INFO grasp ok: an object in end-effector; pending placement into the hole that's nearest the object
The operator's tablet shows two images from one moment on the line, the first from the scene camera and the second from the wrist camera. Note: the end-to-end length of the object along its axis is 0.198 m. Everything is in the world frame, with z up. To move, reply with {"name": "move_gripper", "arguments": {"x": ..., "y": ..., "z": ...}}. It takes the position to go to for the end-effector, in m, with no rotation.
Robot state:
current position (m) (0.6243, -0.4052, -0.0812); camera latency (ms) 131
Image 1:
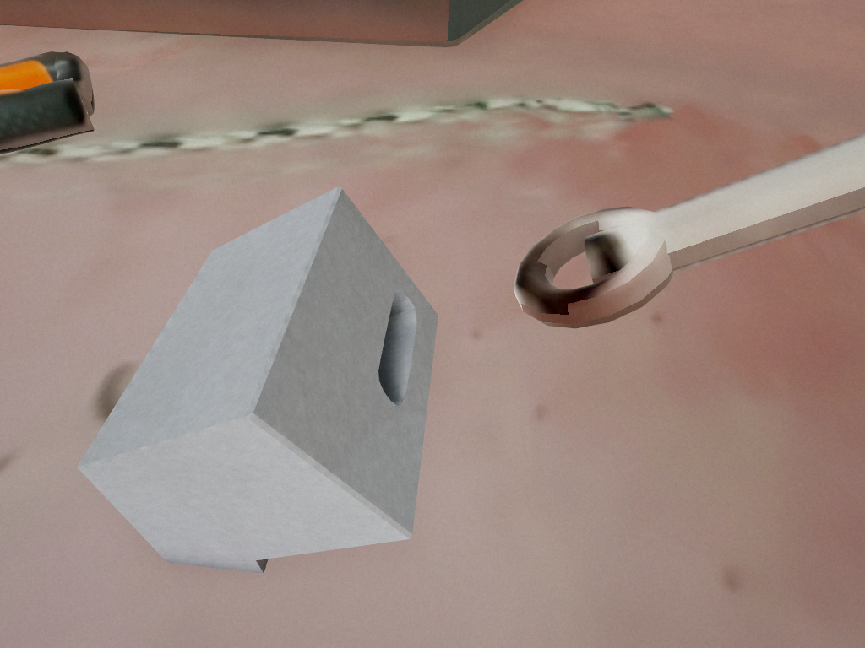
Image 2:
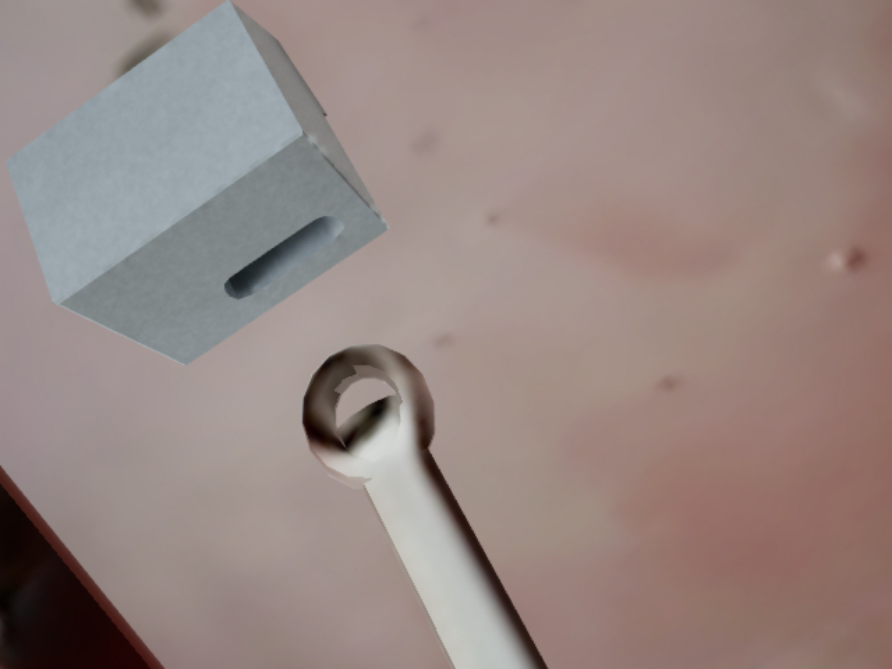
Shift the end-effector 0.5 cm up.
{"name": "move_gripper", "arguments": {"x": 0.6243, "y": -0.4052, "z": -0.0762}}
